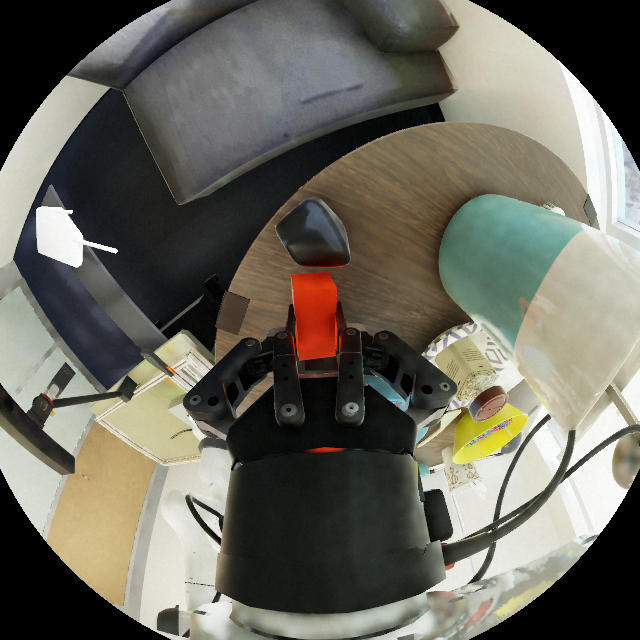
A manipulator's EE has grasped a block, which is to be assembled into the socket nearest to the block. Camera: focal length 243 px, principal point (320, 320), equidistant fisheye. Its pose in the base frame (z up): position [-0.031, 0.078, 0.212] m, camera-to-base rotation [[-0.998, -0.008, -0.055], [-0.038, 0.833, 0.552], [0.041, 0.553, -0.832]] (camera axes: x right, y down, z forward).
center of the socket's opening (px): (321, 357)
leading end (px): (314, 347)
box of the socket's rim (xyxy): [304, 346, 341, 370]
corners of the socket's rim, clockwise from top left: (304, 346), (337, 346), (341, 370), (304, 370)
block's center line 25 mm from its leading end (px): (313, 321)
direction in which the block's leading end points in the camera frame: [0.02, 0.84, 0.55]
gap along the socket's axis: 10.7 mm
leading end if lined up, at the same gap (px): (322, 348)
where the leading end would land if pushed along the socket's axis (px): (314, 356)
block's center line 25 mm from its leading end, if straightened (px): (315, 322)

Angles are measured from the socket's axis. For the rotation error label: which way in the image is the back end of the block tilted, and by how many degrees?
Left, 3°

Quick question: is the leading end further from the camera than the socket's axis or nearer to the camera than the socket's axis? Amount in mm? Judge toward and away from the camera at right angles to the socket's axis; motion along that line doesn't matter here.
0.8 mm further

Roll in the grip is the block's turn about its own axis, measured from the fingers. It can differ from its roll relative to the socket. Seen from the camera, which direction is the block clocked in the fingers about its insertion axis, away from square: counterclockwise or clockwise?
counterclockwise

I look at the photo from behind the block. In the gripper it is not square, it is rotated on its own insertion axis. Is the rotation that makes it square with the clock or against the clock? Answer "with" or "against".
with

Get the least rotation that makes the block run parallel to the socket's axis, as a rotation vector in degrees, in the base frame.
[-1, 0, -3]

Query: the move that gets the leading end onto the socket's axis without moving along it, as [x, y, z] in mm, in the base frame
[-6.3, 0.0, 1.2]

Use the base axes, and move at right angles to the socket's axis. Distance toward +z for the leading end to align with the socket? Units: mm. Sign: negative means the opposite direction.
1.2

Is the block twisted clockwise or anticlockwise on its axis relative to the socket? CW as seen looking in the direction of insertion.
anticlockwise

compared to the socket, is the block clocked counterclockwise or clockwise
counterclockwise

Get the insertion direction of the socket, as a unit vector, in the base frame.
[0.00, 1.00, 0.00]
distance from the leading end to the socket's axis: 6.4 mm
